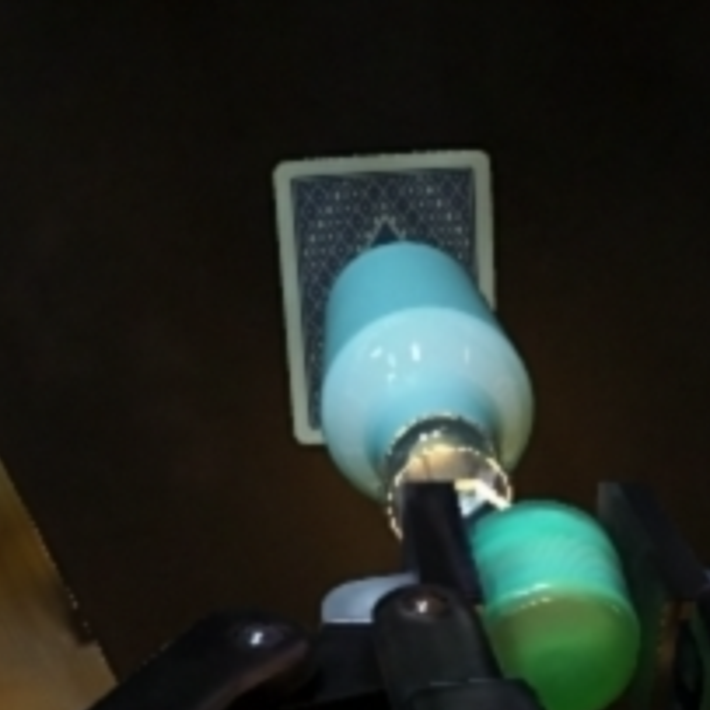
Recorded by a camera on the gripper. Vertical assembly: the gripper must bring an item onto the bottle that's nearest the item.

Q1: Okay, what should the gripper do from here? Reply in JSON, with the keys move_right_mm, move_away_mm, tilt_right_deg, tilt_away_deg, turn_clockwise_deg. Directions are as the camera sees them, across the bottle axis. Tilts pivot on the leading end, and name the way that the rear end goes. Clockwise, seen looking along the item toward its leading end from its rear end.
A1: {"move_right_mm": -9.2, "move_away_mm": 2.9, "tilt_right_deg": 2, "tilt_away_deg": -8, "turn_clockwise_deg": 0}
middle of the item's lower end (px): [530, 575]
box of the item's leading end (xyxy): [443, 499, 616, 646]
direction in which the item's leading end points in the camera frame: [0.02, -0.53, 0.85]
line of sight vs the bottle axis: 25°
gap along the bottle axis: 27.3 mm
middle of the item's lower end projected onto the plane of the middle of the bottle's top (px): [505, 504]
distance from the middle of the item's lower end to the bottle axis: 9.7 mm
